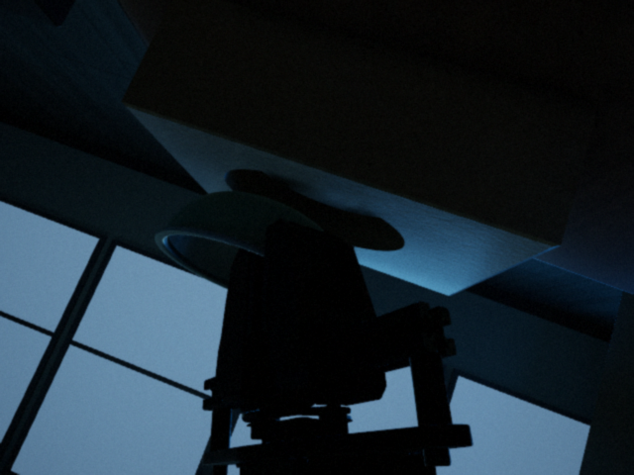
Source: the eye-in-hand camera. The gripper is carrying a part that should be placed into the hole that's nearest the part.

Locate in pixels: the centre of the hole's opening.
(313, 214)

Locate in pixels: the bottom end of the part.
(271, 221)

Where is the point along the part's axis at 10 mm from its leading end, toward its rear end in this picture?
(262, 244)

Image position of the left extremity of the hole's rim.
(224, 179)

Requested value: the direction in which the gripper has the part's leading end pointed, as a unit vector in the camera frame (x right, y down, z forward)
[0.32, -0.88, 0.36]

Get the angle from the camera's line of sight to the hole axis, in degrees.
77

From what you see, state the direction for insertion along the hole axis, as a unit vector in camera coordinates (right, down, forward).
[0.35, -0.92, 0.19]

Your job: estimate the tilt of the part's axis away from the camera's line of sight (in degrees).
69

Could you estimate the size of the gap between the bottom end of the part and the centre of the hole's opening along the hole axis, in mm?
5

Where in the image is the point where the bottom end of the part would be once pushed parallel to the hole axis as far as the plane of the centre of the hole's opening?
(276, 208)

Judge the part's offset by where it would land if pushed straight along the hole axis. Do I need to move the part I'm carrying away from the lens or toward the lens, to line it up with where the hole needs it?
I need to move it toward the lens.

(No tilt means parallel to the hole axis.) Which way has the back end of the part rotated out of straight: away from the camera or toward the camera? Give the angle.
Toward the camera, 10°

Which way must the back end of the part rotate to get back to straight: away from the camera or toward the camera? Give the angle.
Away from the camera, 10°

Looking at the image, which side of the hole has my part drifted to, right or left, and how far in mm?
Left, 13 mm

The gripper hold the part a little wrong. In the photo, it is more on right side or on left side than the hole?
Left side

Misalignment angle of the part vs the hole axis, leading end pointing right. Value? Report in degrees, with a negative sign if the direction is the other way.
0

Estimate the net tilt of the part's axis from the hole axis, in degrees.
10
